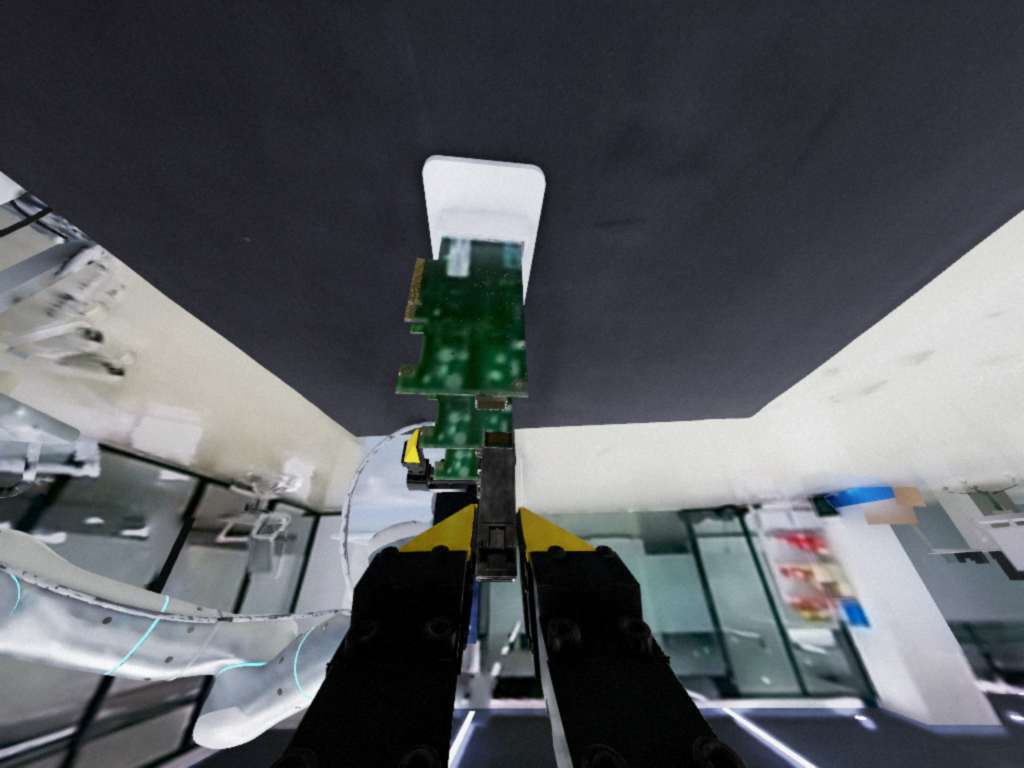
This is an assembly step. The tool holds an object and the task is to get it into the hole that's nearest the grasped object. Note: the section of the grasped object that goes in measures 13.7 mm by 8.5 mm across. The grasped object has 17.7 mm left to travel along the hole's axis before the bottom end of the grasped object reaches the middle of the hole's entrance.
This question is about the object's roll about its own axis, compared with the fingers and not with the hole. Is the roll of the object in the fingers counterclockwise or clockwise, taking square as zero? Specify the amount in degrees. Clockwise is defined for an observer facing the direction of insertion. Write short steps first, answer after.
Across its leading end, its midline runs from (483, 429) to (513, 430)
Square in the fingers, that would run from (483, 429) to (514, 430)
So it's rolled about 2° clockwise
So: clockwise, 2°
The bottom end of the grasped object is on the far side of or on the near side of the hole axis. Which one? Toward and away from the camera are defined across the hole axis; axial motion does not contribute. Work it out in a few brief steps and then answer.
Leading end at (498, 430), hole at (491, 404)
Gap along the axis ≈ 17.7 mm
Pushed straight in, it lands at (498, 395)
Its miss has a component of 9.8 px to the near side
Scale that way ≈ 0.98 px/mm
Offset = 9.8 / 0.98 = 10.0 mm
So: near side
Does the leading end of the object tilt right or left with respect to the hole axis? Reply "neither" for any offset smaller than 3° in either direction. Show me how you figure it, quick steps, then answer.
Leading end at (498, 430)
50 mm back along its center line: (496, 557)
If it were straight, that would be at (497, 558)
The difference has a component of 1.7 px left
At about 2.82 px/mm, that's 1.7 / 2.82 = 0.6 mm
Its tail end leans asin(0.6 / 50) = 1° that way, so its leading end points right
So: neither
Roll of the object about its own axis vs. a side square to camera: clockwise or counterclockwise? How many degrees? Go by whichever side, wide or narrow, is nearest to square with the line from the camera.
clockwise, 3°
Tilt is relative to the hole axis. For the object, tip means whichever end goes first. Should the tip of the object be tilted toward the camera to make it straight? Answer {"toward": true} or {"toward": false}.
{"toward": true}
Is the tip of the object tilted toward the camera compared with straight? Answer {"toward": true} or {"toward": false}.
{"toward": false}
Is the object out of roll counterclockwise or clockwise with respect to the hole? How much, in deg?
0°
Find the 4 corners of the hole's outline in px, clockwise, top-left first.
(477, 399), (506, 400), (504, 409), (477, 408)
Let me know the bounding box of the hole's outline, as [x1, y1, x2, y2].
[477, 399, 506, 409]
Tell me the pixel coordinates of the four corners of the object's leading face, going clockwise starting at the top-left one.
(483, 424), (514, 426), (513, 435), (482, 434)
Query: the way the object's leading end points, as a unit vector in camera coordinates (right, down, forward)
[-0.01, -0.80, 0.60]
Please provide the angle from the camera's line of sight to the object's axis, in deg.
61°
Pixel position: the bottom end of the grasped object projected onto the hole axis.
(490, 438)
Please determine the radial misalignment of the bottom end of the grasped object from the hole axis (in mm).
10.6 mm
